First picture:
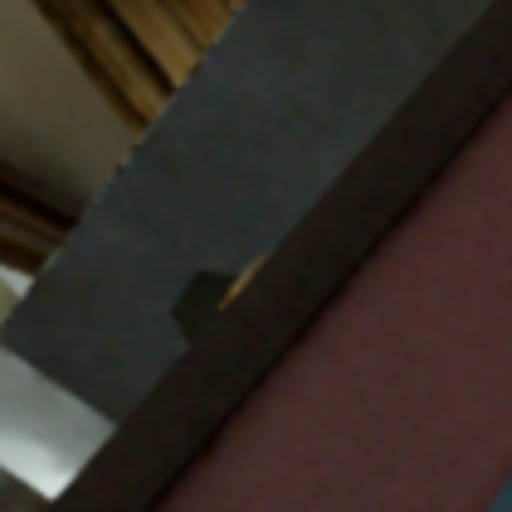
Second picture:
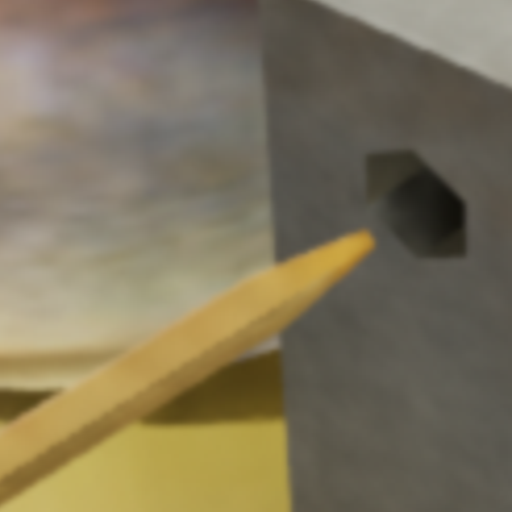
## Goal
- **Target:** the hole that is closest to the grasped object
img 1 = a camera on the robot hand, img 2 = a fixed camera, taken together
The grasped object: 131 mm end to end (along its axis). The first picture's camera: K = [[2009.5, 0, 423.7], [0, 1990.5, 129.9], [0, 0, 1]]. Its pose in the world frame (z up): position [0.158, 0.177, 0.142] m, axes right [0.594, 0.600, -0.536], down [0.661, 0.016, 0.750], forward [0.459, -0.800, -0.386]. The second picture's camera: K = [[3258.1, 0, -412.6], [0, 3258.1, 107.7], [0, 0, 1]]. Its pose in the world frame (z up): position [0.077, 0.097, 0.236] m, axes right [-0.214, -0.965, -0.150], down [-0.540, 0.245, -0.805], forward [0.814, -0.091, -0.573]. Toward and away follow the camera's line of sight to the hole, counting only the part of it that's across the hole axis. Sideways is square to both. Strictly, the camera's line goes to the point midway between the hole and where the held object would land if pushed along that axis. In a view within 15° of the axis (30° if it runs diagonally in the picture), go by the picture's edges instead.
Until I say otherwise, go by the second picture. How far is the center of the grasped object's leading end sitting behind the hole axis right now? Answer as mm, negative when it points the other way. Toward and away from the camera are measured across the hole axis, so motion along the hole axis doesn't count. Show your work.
The second picture: leading end at [366, 239], hole at [415, 204]
The first picture: leading end at [228, 308], hole at [224, 318]
Let g be the gap along the axis, d the offset away from the second picture's camera, and s the offset downward in the second picture
s ≈ 0.1 mm
In the second picture it looks 3.9 mm out along the axis: 0.8 g + 0.59 d = 3.9
In the first picture it looks 0.8 mm out along the axis: 0.27 g + 0.85 d + 0.46 s = 0.8
Solving: g = 5.5 mm, d = -0.9 mm
=> -0.9
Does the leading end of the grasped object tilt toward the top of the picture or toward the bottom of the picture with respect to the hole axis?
down
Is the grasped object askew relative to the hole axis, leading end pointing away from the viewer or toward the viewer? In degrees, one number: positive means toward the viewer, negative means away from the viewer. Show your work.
If it were straight, the grasped object would be seen about 55° from end-on
It's seen about 57° from end-on
Its back end leans 57 - 55 = 2° away from the viewer, so its leading end points toward the viewer
=> 2
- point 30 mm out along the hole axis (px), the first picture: [303, 247]
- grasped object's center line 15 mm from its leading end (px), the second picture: [198, 343]
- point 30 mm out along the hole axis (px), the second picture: [97, 423]
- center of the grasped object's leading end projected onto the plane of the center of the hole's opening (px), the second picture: [421, 201]
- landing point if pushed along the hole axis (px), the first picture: [215, 319]
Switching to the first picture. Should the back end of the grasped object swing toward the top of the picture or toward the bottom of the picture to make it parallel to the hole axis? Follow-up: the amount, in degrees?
1° up
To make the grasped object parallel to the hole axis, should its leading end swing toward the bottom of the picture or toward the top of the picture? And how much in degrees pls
1° down
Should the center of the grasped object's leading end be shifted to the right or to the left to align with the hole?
right
